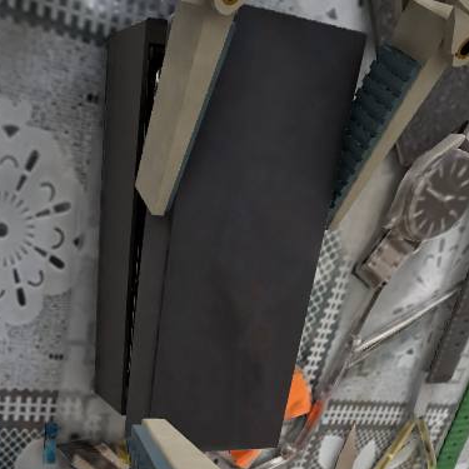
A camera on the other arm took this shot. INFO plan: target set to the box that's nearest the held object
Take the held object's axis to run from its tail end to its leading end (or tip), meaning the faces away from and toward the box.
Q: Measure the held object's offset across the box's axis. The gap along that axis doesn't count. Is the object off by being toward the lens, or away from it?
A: Away from the lens, 3.5 mm.
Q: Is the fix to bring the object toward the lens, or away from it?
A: Toward the lens, 3.5 mm.
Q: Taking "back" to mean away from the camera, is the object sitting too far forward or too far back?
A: too far back
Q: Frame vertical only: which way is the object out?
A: Toward the bottom
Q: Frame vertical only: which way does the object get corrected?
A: Toward the top
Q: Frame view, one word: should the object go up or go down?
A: up
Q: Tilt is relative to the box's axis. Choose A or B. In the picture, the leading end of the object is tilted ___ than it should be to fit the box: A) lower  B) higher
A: A
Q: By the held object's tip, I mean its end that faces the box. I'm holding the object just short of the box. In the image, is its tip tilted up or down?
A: Down
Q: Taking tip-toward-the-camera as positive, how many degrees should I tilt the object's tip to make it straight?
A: 4 degrees
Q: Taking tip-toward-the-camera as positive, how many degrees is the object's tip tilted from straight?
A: -4 degrees
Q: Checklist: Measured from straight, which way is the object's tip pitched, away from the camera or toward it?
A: The tip is pitched 4° away from the camera.
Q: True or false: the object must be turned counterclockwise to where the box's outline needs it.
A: True
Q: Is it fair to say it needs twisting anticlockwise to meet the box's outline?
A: Yes
